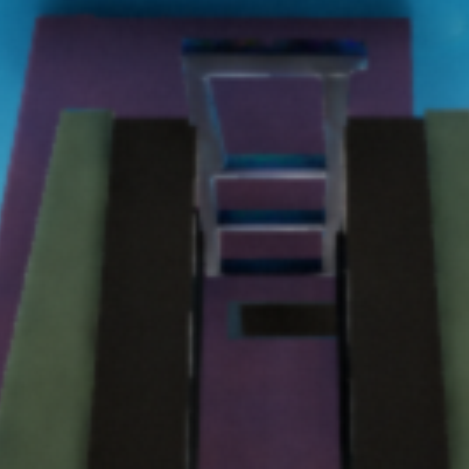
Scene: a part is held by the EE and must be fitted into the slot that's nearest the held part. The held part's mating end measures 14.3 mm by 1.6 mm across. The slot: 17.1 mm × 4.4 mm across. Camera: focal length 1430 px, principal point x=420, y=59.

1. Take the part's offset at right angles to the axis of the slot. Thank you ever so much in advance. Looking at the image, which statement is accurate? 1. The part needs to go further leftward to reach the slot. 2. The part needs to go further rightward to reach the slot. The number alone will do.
2

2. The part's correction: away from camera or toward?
Away from the camera.

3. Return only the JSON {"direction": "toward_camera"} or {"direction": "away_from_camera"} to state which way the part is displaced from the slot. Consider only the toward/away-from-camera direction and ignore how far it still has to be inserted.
{"direction": "toward_camera"}
